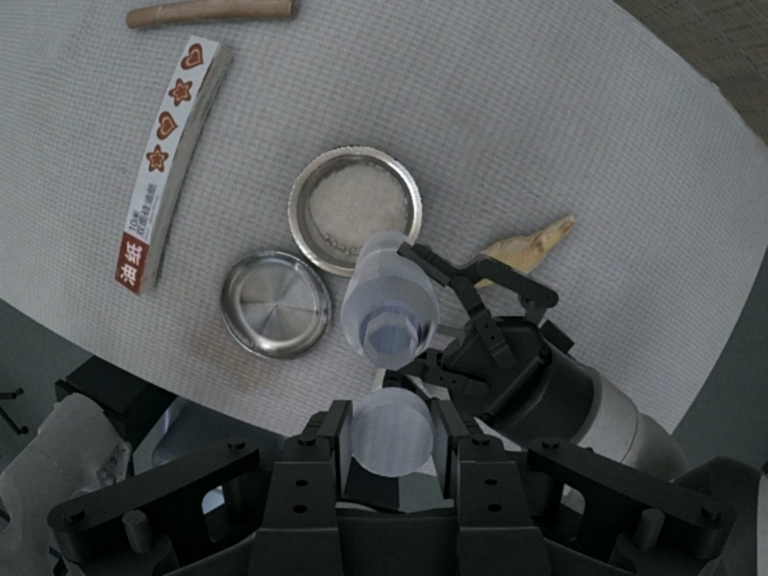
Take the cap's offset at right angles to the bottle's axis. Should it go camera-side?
Yes.

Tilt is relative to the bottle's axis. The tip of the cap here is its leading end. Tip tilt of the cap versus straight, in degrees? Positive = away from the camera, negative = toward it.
+17°

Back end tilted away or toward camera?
toward
